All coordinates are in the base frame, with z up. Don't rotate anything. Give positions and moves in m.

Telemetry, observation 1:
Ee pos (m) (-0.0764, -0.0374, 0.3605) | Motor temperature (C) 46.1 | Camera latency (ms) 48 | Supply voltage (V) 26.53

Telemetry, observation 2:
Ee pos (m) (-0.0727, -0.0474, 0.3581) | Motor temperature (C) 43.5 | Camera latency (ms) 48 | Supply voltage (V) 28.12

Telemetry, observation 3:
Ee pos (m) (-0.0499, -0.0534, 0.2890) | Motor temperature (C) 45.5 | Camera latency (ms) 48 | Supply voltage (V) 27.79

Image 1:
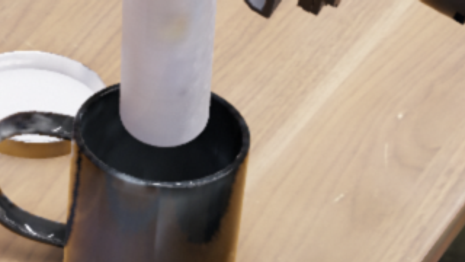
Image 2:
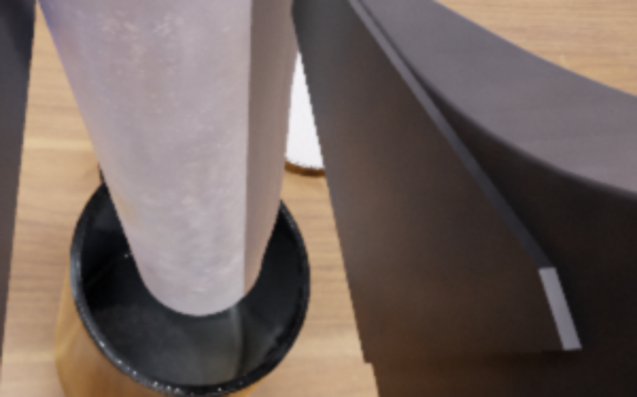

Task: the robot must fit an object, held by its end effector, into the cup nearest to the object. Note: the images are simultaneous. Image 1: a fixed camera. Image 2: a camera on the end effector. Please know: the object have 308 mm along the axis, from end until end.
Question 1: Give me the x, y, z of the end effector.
(-0.0499, -0.0534, 0.2890)
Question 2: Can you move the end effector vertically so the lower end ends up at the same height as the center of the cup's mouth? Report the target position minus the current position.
(0.0000, 0.0000, -0.0108)
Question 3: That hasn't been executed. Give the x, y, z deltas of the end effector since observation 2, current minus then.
(0.0228, -0.0060, -0.0691)
